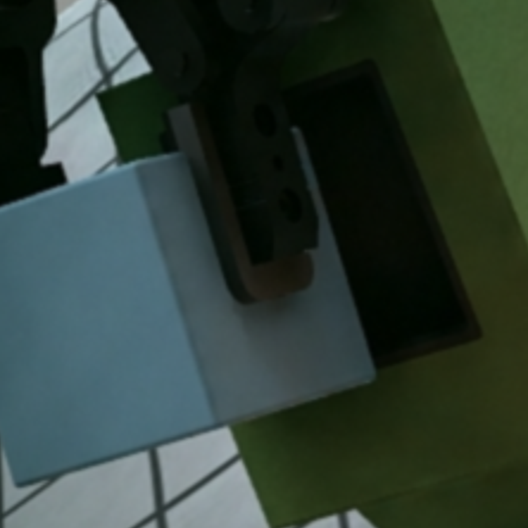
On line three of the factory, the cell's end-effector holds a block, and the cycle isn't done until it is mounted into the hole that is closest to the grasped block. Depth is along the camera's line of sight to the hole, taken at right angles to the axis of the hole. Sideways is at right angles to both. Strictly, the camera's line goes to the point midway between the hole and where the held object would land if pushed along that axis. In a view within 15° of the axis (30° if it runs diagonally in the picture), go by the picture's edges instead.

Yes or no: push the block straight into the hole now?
No. Tilt the block's tail end 7° down in the image and 4° farther from the camera, pivoting on its leading end. Shift the block 2.2 mm up in the image and 18.5 mm closer to the camera. Then guide it straight in.
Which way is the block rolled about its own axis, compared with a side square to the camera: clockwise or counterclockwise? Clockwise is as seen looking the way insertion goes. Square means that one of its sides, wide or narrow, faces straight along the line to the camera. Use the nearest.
counterclockwise
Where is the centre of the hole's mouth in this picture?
[317, 234]
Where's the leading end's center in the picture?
[240, 283]
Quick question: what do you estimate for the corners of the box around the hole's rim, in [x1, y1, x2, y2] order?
[170, 69, 469, 390]
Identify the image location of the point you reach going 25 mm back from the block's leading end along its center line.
[160, 304]
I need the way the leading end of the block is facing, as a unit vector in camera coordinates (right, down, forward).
[0.51, -0.14, 0.85]
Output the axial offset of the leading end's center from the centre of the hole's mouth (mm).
4.6
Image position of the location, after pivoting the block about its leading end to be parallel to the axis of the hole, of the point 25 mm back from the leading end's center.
[160, 322]
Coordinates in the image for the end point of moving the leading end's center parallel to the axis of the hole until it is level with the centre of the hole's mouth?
[254, 276]
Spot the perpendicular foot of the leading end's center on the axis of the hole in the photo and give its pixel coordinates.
[302, 240]
